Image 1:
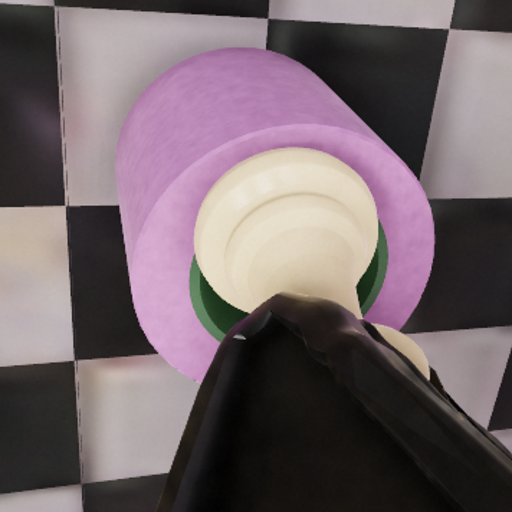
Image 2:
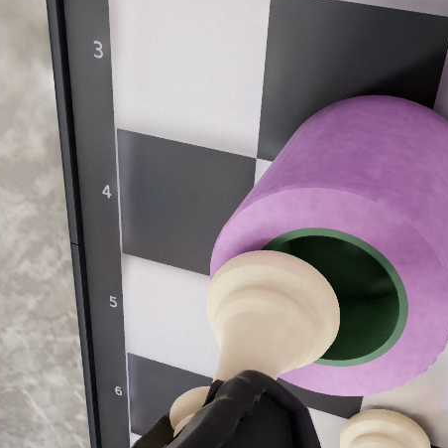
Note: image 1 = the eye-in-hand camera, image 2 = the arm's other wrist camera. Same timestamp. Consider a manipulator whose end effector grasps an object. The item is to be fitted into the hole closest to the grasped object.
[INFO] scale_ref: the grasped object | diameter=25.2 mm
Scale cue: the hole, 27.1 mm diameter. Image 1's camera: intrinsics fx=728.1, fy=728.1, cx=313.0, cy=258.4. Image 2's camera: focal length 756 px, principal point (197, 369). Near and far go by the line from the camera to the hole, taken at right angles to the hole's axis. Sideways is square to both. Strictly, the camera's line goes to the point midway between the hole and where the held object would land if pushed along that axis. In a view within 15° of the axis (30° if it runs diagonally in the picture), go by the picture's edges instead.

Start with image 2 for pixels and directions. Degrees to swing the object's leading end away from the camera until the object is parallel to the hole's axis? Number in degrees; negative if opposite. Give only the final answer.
1
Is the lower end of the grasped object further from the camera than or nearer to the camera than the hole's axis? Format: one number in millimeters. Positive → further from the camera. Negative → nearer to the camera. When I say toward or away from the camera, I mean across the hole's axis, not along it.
4.8
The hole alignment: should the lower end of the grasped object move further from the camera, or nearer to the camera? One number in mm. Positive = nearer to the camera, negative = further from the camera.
4.8
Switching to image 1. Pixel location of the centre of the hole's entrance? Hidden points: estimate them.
(292, 275)
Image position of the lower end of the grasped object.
(284, 227)
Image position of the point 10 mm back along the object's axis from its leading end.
(300, 268)
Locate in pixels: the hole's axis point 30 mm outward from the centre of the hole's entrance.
(360, 411)
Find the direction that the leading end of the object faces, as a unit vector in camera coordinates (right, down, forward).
[-0.23, -0.55, 0.80]
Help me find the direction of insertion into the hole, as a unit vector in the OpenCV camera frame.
[-0.28, -0.49, 0.82]
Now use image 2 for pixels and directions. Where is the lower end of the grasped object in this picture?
(274, 304)
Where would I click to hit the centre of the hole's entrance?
(324, 301)
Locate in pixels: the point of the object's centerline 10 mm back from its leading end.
(260, 338)
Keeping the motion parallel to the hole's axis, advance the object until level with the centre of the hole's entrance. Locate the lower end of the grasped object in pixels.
(277, 299)
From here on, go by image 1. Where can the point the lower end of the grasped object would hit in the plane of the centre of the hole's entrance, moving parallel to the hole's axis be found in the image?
(281, 221)
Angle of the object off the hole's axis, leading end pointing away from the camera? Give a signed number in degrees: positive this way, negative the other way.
-2
